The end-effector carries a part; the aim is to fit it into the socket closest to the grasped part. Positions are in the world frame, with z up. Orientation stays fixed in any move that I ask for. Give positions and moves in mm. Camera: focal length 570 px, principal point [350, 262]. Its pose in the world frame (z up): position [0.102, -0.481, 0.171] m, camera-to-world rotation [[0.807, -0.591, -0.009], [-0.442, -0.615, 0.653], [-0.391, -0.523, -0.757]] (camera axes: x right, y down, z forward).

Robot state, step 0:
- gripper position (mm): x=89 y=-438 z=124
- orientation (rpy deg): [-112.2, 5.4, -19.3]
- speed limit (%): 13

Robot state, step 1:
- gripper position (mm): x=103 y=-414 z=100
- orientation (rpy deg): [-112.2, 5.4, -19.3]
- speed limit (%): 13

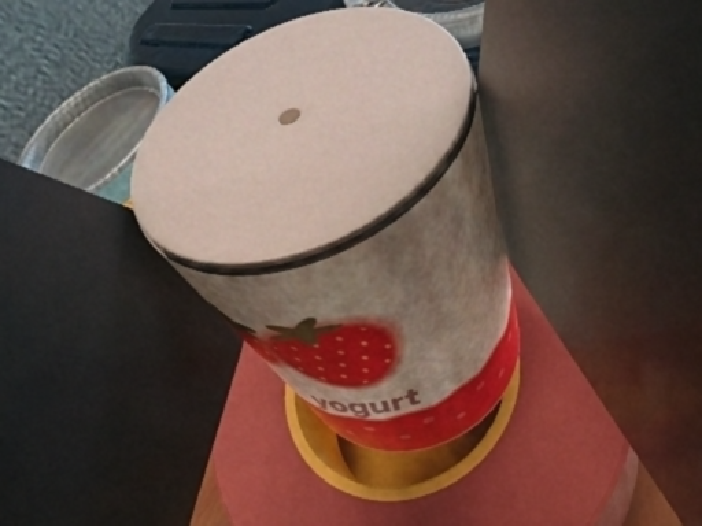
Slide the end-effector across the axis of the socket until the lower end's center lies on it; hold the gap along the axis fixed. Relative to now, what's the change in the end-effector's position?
x=-6 y=1 z=0
